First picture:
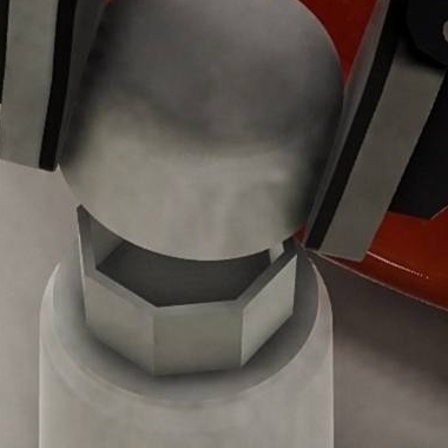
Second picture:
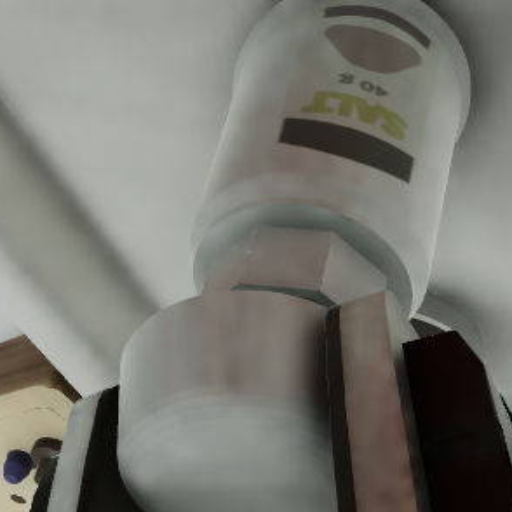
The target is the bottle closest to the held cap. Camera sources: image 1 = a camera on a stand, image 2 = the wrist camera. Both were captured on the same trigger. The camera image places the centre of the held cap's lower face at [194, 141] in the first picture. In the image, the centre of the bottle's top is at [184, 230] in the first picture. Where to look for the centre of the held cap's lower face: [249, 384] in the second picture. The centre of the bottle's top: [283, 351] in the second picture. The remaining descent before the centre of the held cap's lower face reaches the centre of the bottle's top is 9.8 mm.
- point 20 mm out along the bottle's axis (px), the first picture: [184, 112]
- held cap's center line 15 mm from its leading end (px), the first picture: [216, 59]
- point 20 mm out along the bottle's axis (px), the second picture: [251, 477]
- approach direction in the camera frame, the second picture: [0.26, -0.71, 0.65]
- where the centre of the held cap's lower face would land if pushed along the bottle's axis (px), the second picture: [265, 327]
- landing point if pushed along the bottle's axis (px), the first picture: [193, 198]
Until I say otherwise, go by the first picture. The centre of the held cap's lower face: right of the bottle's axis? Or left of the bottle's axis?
right
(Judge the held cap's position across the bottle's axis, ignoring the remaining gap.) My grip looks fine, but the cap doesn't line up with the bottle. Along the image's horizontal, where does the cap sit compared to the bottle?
To the right of it.
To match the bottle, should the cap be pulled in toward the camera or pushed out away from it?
Pulled in
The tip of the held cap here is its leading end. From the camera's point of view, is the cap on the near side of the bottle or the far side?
The far side.
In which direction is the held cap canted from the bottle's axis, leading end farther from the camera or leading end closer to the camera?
farther
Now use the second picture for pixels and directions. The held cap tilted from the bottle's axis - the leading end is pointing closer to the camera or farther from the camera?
farther
